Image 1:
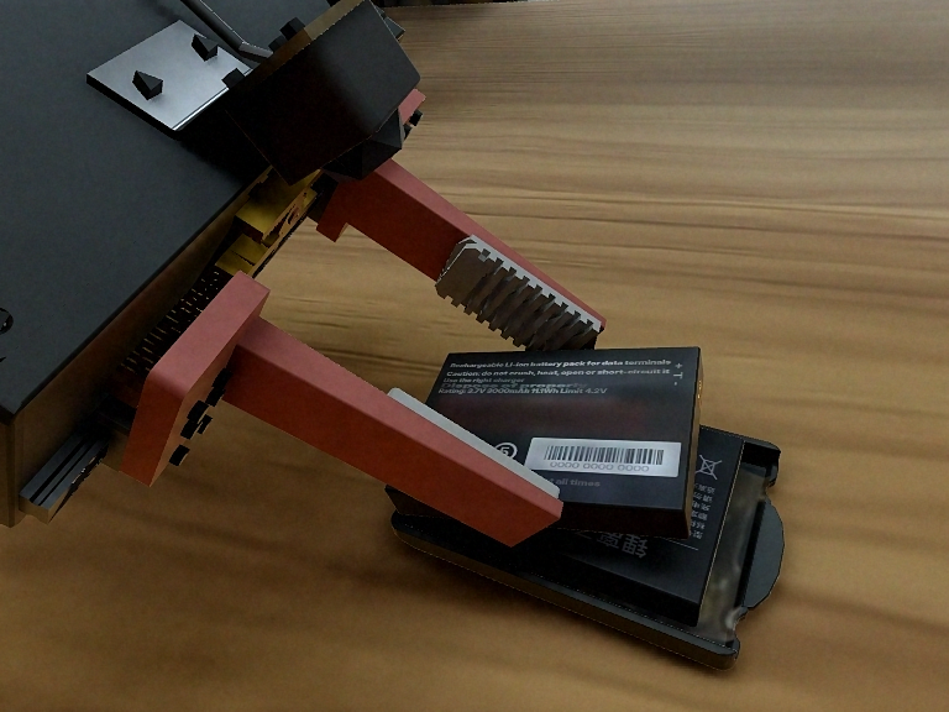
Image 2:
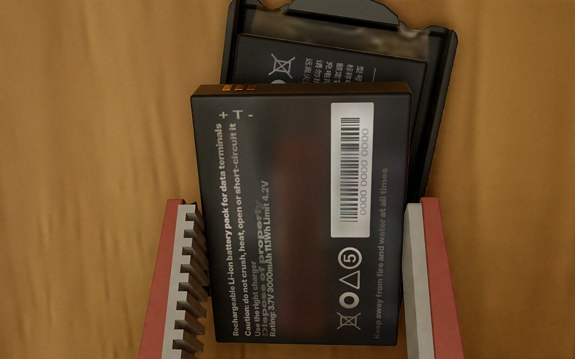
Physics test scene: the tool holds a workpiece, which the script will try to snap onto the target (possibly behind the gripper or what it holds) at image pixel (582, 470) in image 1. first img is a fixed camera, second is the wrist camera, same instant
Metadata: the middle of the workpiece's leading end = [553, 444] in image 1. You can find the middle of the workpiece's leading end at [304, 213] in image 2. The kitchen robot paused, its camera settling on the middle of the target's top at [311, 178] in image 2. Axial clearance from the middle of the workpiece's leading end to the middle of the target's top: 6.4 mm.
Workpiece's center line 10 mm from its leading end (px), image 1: [543, 417]
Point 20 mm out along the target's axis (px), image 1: [581, 417]
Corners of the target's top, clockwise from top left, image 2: [236, 31], [431, 60], [379, 311], [206, 282]
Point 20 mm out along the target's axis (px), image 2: [308, 199]
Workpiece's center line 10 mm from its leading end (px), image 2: [302, 232]
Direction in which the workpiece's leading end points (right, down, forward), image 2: [0.07, -0.41, 0.91]
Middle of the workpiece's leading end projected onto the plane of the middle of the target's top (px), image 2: [305, 206]
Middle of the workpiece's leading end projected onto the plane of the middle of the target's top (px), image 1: [554, 460]
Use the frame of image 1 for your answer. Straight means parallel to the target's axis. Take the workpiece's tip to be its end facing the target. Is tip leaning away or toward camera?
toward
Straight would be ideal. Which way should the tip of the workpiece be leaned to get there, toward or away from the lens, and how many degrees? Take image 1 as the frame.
Away from the lens, 2.1°
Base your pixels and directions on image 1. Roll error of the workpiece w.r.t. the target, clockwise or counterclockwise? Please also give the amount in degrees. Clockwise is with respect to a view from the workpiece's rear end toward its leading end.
Counterclockwise, 9.3°
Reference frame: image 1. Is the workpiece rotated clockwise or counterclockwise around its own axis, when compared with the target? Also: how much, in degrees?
Counterclockwise, 9.3°
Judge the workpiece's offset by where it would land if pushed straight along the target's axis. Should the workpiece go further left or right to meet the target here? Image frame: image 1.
right
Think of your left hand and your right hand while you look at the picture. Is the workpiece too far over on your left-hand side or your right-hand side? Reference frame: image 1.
It's too far over on the left-hand side.
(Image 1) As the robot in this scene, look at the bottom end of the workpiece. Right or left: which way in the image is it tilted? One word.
right
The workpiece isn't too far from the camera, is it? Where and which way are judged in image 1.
Yes, it is.
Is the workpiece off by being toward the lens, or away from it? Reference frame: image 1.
Away from the lens, 3.4 mm.
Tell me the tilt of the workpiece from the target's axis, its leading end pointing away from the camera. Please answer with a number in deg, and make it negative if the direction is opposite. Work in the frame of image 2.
-10.2
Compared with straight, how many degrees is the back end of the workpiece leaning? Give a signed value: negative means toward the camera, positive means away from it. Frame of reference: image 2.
+10.2°
